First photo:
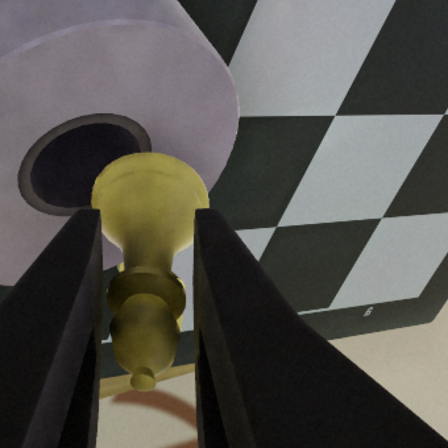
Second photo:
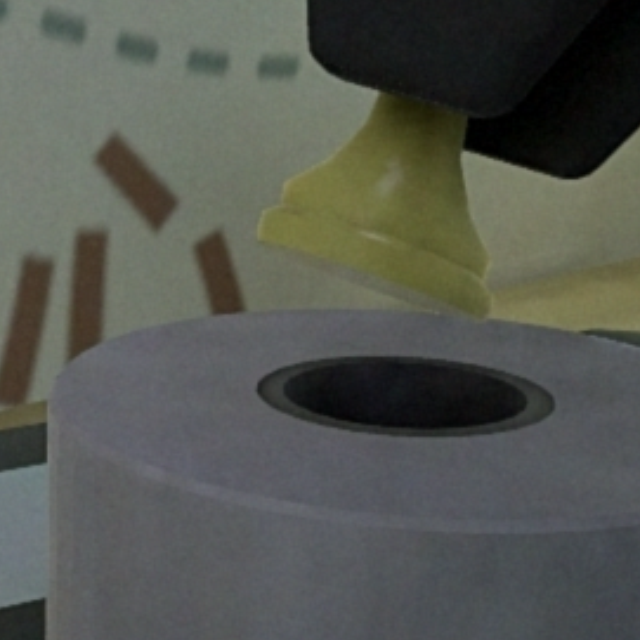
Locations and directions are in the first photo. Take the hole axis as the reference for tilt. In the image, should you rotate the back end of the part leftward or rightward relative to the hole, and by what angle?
Rightward, 19°
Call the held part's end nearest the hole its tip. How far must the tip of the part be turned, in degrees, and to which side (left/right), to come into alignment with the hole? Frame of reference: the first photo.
19 degrees, left
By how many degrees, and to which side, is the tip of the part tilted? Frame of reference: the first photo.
19° to the right
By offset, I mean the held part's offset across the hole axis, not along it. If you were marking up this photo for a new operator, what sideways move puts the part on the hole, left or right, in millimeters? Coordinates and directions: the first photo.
Left, 6 mm
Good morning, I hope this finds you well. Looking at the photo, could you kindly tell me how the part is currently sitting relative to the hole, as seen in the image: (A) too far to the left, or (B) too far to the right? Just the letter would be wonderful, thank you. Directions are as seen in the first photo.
B
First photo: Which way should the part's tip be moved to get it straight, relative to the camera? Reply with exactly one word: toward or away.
toward
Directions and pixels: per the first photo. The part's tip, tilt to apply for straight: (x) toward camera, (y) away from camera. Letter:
x
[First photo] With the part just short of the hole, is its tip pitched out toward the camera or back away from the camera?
Back away from the camera
